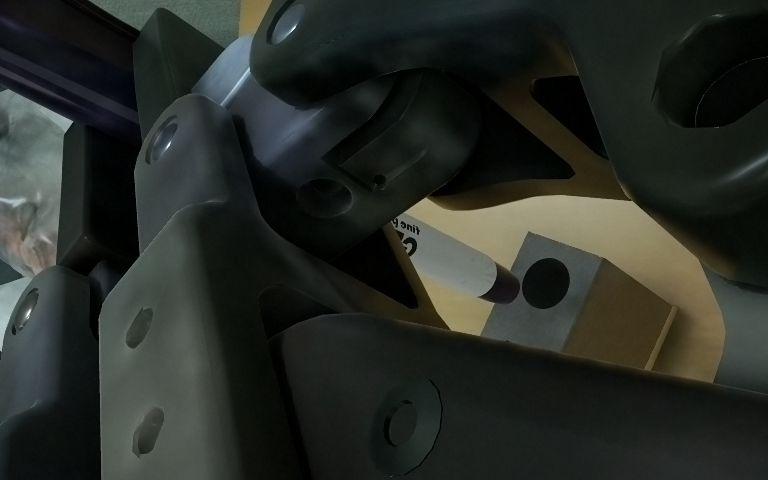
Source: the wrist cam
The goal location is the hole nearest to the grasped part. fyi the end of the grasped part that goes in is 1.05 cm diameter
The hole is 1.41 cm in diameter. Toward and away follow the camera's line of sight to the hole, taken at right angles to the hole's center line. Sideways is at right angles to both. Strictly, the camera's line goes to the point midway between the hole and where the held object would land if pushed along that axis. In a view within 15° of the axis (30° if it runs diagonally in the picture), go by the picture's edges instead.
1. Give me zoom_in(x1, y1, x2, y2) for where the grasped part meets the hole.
zoom_in(420, 190, 630, 400)
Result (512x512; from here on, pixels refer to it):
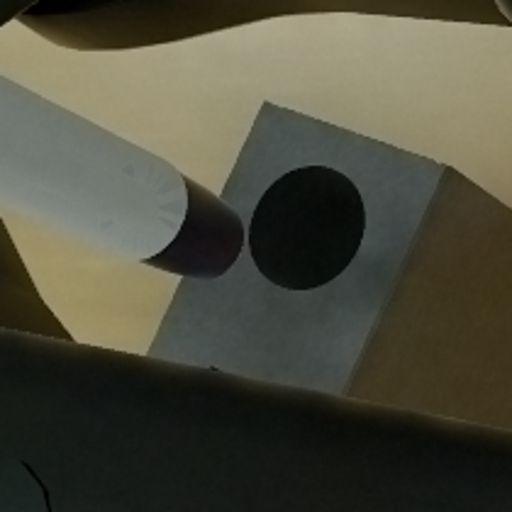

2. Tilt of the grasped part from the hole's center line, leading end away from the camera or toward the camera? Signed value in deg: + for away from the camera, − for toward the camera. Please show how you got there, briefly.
If it were straight, the grasped part would be seen about 35° from end-on
It's seen about 35° from end-on
Its rear end leans 35 - 35 = 0°
So: 0

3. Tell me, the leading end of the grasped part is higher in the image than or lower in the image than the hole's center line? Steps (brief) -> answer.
Leading end at (219, 245), hole at (305, 227)
Gap along the axis ≈ 16.2 mm
Pushed straight in, it lands at (295, 286)
Its miss has a component of 56.3 px down in the image
Scale that way ≈ 9.23 px/mm
Offset = 56.3 / 9.23 = 6.1 mm
So: lower

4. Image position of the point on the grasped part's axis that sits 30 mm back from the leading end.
(47, 161)

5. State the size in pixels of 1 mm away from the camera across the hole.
7.9

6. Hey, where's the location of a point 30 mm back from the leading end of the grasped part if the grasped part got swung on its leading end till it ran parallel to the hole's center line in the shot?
(50, 155)

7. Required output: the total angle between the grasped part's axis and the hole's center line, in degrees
1 degree
